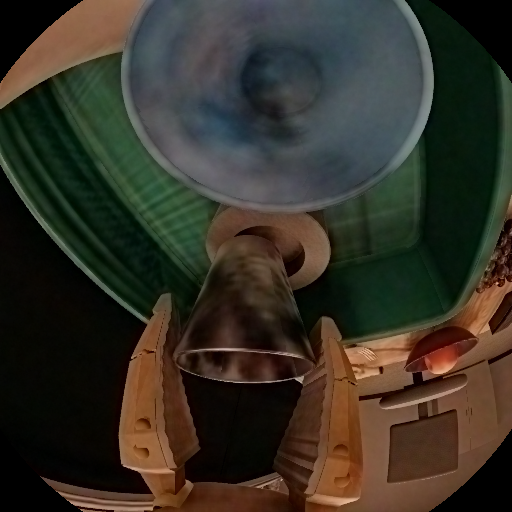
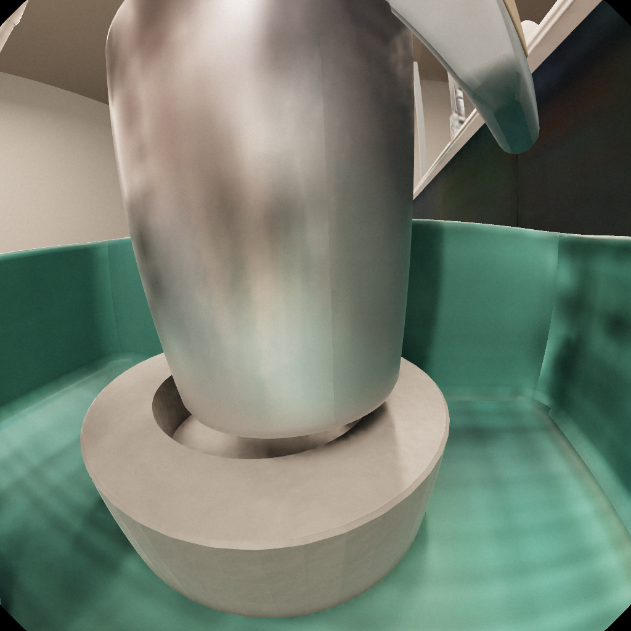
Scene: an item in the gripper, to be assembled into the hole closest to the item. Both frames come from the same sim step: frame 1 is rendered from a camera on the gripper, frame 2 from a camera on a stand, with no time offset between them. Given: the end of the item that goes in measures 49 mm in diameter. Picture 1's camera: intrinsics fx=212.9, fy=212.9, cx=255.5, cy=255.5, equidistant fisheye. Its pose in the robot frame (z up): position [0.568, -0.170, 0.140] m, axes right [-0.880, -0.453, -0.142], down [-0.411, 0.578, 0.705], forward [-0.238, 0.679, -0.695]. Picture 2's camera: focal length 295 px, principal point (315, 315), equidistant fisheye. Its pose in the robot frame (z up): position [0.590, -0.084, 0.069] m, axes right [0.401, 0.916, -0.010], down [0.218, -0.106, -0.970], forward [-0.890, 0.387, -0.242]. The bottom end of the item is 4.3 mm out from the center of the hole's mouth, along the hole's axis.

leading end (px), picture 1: (248, 257)
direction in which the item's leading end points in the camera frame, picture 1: [0.01, -0.72, 0.69]
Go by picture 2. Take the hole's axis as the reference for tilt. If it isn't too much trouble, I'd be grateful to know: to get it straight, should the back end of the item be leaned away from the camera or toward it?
Toward
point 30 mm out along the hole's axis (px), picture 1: (261, 291)
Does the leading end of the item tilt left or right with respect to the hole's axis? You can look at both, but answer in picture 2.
right
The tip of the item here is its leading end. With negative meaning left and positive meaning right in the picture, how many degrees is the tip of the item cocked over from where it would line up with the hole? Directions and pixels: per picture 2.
4.3°
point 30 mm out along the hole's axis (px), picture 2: (252, 262)
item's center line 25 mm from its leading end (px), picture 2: (276, 268)
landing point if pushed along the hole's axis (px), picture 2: (291, 404)
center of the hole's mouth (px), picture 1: (266, 256)
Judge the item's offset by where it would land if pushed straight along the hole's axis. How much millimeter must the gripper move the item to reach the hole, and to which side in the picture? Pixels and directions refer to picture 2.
6.9 mm to the left
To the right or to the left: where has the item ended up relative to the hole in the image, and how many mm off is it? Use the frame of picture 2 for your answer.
To the right, 6.9 mm
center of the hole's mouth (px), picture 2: (260, 386)
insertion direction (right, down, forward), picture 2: [0.01, 0.97, 0.24]
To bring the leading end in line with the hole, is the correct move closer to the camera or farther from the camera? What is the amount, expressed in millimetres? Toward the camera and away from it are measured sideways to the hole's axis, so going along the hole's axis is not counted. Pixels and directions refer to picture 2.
9.8 mm farther
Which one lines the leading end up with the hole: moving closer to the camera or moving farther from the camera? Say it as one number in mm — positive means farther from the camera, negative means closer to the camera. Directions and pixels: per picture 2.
9.8
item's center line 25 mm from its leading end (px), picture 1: (247, 287)
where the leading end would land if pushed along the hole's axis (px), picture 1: (249, 253)
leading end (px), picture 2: (290, 387)
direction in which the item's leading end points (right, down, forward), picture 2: [0.10, 0.98, 0.15]
